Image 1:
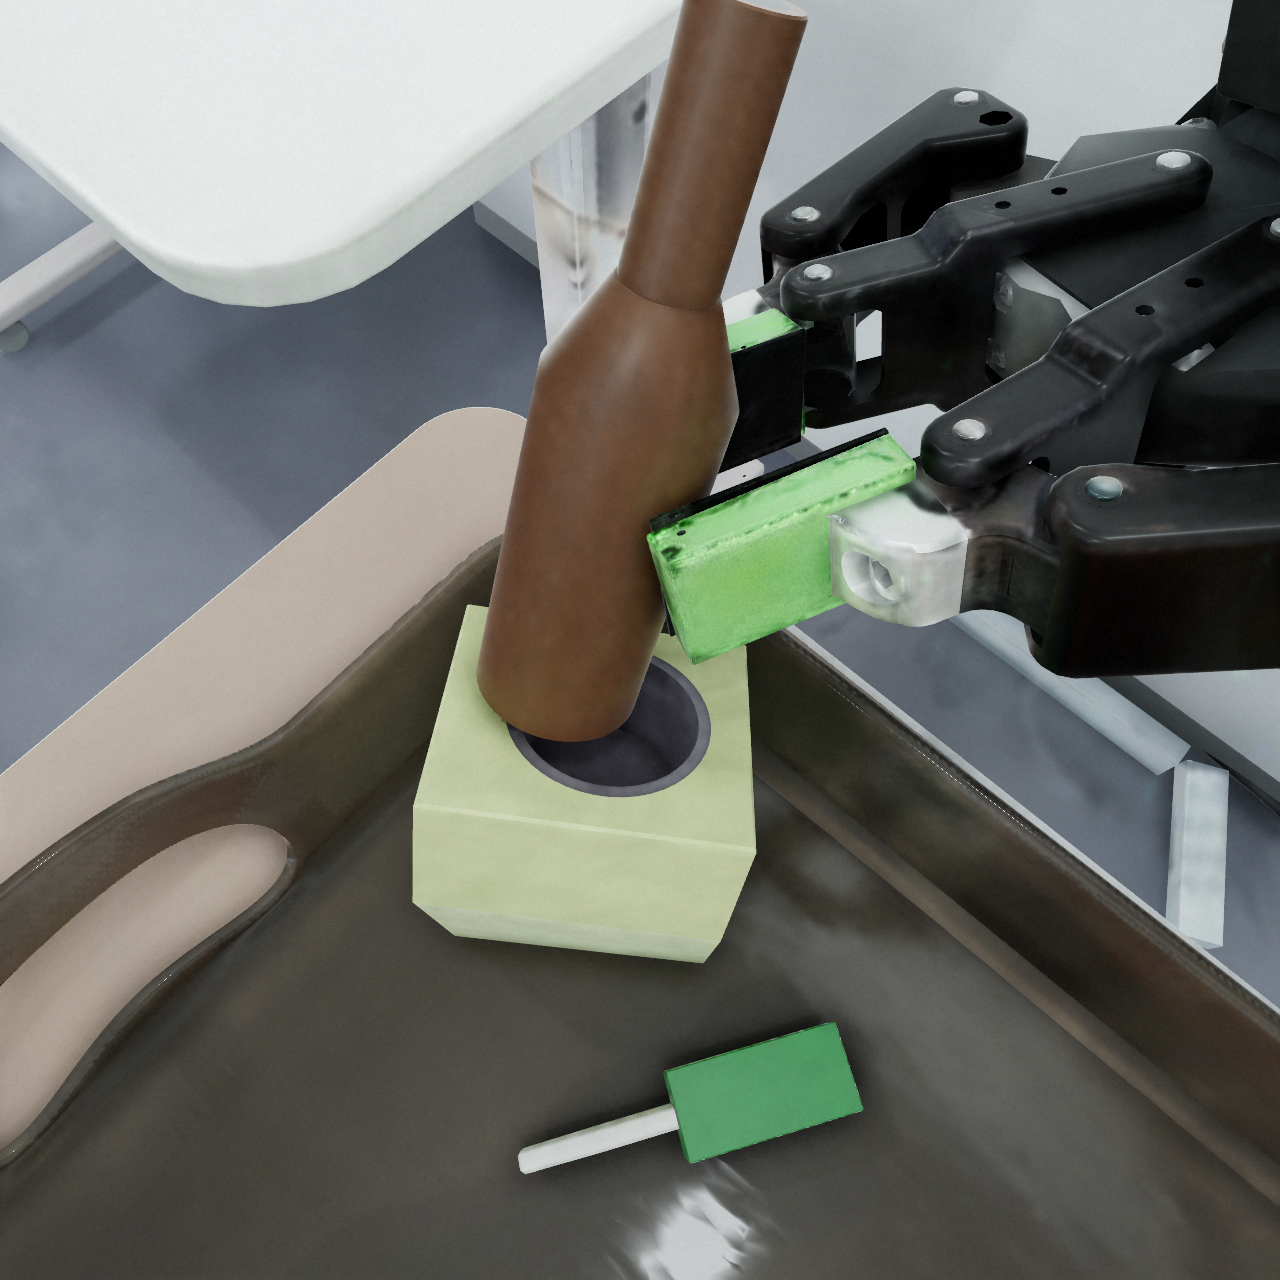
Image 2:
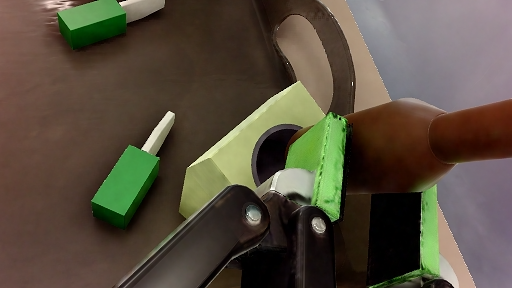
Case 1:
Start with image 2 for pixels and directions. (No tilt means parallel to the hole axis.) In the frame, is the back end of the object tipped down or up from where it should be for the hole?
down

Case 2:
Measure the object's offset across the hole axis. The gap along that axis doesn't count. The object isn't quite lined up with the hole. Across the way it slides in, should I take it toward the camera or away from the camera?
toward

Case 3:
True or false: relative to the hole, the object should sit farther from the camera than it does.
False

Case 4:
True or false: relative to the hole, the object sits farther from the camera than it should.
True

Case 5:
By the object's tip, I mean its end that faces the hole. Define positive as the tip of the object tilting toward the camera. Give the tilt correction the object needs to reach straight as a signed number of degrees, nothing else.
4.3

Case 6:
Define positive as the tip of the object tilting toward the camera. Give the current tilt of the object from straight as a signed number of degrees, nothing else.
-4.3

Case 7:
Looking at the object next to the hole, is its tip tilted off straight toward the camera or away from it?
Its tip is tilted off away from the camera.
